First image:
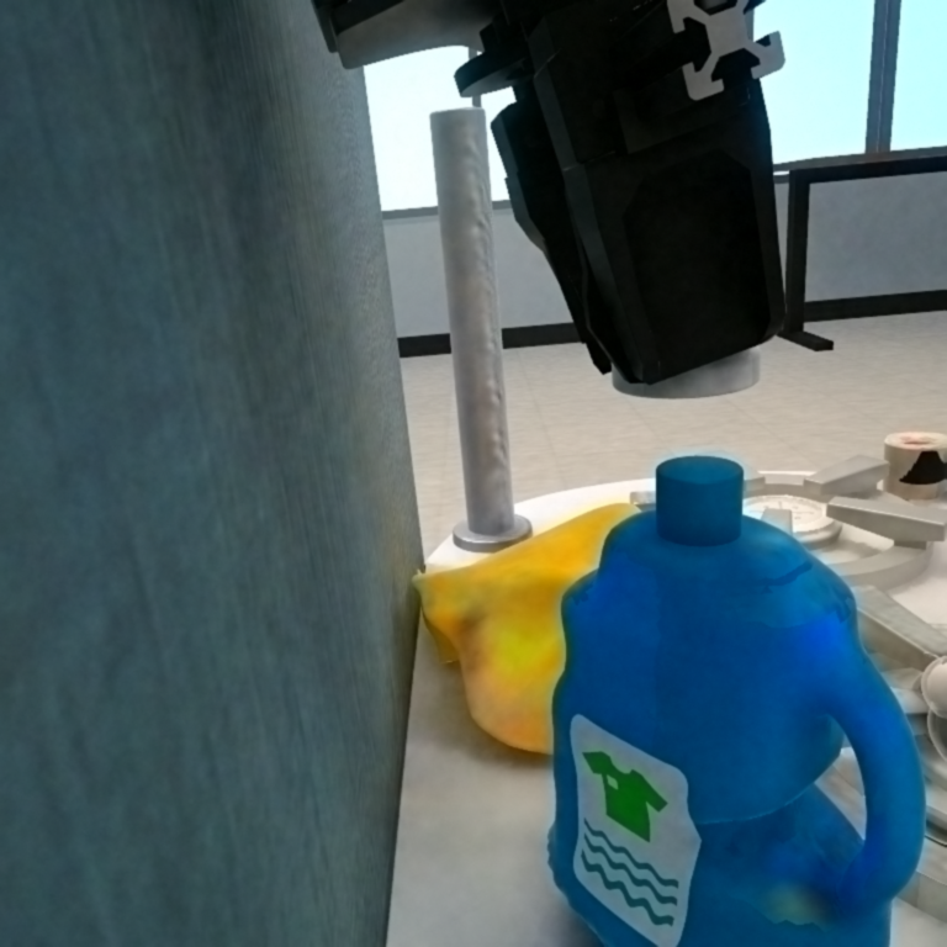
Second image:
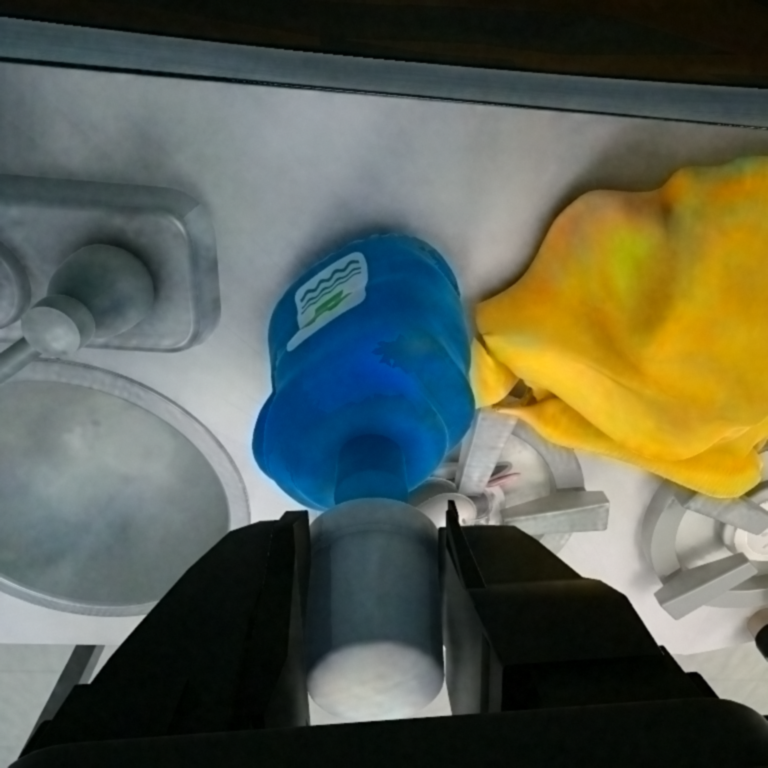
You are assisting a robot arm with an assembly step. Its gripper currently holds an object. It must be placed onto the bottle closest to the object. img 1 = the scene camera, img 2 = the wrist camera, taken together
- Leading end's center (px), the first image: (684, 382)
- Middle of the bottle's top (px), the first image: (699, 467)
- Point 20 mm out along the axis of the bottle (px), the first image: (699, 358)
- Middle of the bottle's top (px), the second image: (371, 499)
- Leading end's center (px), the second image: (371, 550)
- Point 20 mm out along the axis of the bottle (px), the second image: (373, 579)
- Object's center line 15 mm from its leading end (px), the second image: (373, 626)
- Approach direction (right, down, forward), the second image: [-0.04, -0.49, 0.87]
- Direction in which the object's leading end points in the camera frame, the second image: [-0.04, -0.48, 0.88]
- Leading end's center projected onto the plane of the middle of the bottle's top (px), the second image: (370, 489)
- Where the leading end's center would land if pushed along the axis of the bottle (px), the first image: (684, 469)
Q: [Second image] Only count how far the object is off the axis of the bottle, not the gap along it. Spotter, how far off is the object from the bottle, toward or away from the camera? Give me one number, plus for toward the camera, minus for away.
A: +3 mm
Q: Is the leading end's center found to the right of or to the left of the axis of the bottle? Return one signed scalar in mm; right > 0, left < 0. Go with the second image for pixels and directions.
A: 0
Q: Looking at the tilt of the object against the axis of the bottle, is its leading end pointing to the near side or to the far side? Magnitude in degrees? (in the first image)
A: 0°
